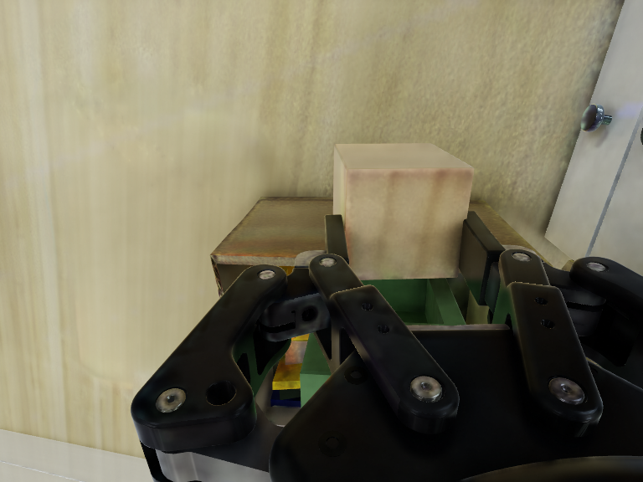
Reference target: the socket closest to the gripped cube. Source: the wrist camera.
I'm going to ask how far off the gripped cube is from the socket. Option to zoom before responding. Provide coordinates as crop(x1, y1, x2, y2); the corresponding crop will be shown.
crop(250, 130, 570, 450)
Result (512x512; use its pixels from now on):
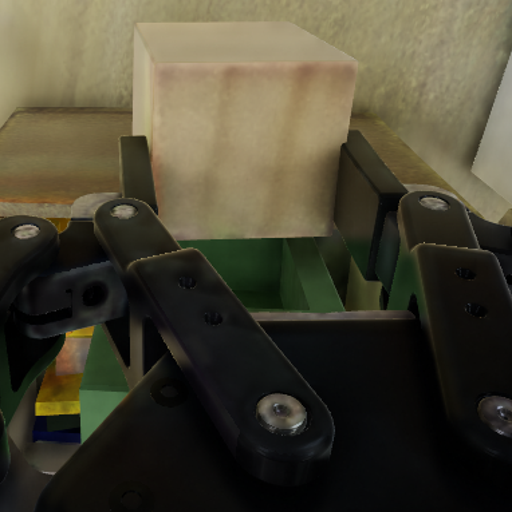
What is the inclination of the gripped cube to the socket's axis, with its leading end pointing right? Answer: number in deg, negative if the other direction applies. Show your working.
Leading end at (220, 197)
30 mm back along its center line: (227, 98)
If it were straight, that would be at (224, 96)
The difference has a component of 3.2 px right
At about 3.69 px/mm, that's 3.2 / 3.69 = 0.9 mm
Its back end leans asin(0.9 / 30) = 2° that way, so its leading end points left
=> -2
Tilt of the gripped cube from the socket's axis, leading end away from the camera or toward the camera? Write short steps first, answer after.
If it were straight, the gripped cube would be seen about 69° from end-on
It's seen about 65° from end-on
Its back end leans 69 - 65 = 4° toward the camera, so its leading end points away from the camera
=> Away
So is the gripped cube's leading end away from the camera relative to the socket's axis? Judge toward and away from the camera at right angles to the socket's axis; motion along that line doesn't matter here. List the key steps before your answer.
Leading end at (220, 197), socket at (217, 264)
Gap along the axis ≈ 27.7 mm
Pushed straight in, it lands at (216, 281)
Its miss has a component of 17.3 px toward the camera
Scale that way ≈ 1.49 px/mm
Offset = 17.3 / 1.49 = 11.6 mm
=> No
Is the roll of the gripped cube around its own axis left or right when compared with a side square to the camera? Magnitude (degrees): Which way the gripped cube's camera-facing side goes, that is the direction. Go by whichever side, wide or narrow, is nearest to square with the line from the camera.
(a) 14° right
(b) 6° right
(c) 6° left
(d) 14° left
a
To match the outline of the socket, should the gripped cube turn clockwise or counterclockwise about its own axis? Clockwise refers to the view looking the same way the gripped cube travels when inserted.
Clockwise
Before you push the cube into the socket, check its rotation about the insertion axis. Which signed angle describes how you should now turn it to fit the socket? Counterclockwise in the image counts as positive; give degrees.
-9°
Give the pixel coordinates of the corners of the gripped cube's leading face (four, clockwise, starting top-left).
(131, 165), (275, 162), (333, 237), (148, 242)
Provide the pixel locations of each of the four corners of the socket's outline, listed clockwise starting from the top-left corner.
(146, 228), (284, 232), (310, 310), (136, 303)
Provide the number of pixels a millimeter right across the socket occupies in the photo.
3.1
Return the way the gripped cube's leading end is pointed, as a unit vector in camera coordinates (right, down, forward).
[0.00, 0.92, 0.40]
